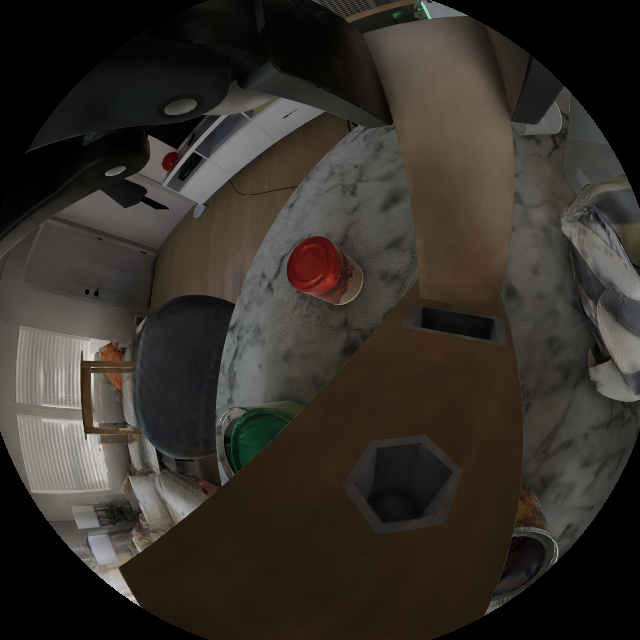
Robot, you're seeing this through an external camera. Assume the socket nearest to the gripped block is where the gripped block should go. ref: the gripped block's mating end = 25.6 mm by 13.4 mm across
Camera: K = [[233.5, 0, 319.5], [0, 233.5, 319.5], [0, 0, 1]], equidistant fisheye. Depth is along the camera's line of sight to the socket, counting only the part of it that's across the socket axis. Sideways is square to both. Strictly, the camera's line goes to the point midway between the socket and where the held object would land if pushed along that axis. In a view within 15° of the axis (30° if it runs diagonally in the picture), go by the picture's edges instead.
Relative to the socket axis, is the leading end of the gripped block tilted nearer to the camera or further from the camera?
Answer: further

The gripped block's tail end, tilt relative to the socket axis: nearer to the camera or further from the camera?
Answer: nearer

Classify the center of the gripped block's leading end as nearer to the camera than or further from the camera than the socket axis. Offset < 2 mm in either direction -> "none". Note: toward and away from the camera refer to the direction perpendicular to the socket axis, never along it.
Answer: further

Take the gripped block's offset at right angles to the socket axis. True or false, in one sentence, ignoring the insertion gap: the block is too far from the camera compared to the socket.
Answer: True, it is too far from the camera.

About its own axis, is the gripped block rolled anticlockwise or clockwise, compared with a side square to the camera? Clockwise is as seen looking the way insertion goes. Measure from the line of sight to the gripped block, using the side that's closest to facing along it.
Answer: clockwise

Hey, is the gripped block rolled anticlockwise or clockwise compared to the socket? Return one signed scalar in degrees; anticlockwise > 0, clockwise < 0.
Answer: -2.2

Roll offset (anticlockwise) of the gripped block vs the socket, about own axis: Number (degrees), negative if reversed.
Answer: -2.2
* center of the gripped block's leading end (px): (460, 291)
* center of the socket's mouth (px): (456, 322)
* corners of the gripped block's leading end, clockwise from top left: (428, 274), (496, 285), (496, 313), (419, 298)
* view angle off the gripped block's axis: 50.1°
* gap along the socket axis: 10.0 mm
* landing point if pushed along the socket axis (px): (457, 319)
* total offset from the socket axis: 2.7 mm
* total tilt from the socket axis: 21.3°
